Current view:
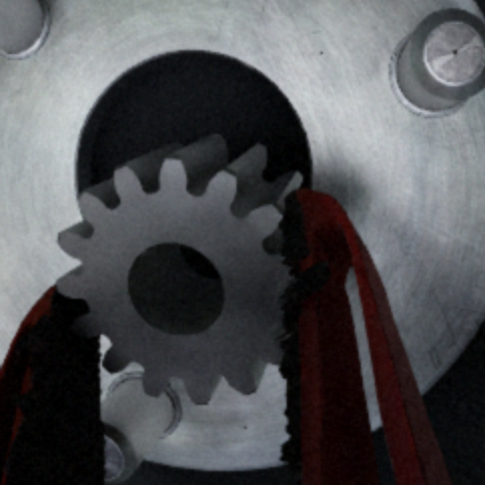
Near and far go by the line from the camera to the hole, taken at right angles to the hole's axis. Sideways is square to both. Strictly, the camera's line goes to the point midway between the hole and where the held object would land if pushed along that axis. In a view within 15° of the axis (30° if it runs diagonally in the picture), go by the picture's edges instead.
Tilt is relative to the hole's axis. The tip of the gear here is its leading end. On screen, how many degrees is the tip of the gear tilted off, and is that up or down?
7°, up
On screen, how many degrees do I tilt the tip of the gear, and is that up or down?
7°, down
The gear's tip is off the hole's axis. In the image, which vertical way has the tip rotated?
Up
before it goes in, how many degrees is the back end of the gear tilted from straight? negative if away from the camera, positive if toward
-5°
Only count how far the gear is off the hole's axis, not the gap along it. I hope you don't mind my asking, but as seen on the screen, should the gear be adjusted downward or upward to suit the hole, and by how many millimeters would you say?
Upward, 15.1 mm
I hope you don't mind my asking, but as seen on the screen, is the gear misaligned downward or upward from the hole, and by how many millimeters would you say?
Downward, 15.1 mm
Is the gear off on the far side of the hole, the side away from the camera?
No
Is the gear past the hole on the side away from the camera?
No
